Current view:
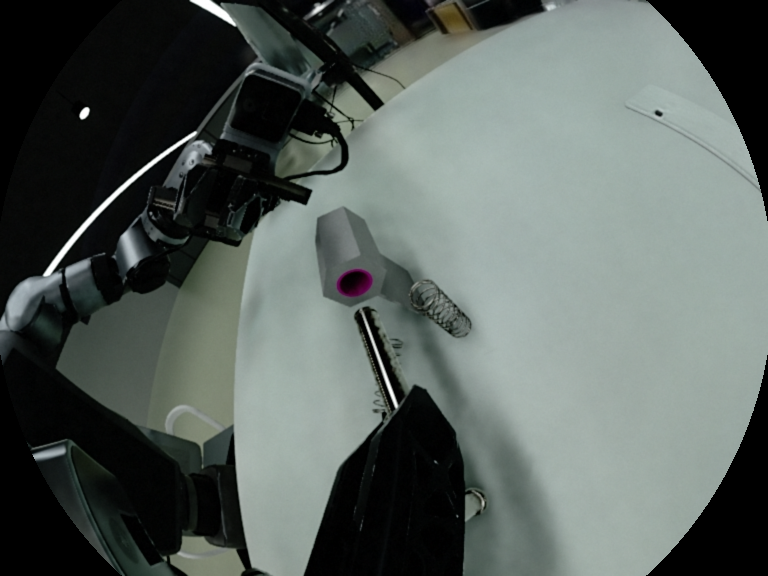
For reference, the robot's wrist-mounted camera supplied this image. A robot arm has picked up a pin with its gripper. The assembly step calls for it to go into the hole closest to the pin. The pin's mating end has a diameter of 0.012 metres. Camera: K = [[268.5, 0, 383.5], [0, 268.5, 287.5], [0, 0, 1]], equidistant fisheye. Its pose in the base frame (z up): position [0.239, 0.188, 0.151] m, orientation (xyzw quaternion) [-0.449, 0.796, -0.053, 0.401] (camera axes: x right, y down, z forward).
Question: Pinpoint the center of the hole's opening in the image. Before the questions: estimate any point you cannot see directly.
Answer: [354, 283]

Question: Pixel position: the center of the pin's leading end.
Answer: [365, 314]

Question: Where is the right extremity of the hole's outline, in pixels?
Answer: [369, 278]

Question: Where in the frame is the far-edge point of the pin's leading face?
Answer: [367, 321]

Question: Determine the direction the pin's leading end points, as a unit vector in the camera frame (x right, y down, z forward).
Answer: [-0.31, -0.63, 0.71]

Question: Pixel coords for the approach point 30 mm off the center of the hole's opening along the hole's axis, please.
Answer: [368, 328]

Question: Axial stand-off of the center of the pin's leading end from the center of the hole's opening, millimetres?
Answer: 14.8 mm

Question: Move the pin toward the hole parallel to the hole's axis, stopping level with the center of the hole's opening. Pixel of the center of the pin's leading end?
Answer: [358, 293]

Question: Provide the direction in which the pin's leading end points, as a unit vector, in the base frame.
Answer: [1.00, 0.06, -0.01]

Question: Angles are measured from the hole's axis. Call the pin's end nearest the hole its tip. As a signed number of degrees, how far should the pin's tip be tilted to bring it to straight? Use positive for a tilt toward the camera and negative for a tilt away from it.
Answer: +2°

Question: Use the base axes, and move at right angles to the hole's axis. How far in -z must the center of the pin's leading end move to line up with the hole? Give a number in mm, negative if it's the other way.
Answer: -7.2

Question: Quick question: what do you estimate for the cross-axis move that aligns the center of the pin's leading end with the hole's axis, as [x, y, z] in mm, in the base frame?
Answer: [0.0, -3.6, 7.2]

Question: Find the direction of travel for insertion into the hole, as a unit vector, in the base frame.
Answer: [1.00, 0.00, 0.00]

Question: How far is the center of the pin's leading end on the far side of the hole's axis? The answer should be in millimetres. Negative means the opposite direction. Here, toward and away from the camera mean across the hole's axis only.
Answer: 8.0

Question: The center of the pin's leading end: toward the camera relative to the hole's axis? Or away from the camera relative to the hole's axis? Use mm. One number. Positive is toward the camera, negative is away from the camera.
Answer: -8.0

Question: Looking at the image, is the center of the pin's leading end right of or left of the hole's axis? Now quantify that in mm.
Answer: Right, 0.5 mm
